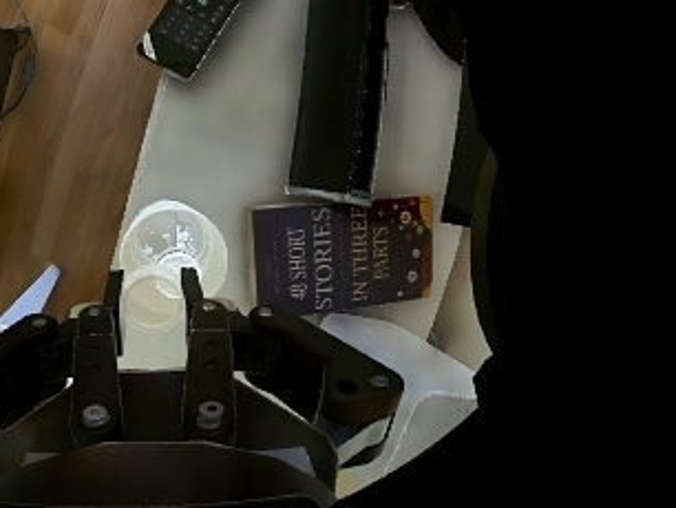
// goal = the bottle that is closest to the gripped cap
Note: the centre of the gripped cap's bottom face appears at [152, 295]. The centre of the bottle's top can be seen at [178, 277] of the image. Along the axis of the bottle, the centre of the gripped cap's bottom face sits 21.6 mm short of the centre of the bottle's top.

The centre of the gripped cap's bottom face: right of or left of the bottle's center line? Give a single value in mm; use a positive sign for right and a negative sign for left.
-12.2

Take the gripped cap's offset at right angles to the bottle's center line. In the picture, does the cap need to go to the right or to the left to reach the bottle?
It needs to go to the right.
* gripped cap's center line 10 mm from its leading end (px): [153, 303]
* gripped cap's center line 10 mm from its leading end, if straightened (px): [152, 301]
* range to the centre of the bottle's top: 20.8 cm

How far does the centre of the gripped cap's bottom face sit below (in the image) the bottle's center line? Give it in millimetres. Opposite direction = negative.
3.2

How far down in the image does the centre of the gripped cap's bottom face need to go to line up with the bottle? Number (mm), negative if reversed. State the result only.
-3.2
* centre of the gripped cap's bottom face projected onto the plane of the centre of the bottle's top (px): [152, 283]
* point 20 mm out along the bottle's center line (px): [180, 287]
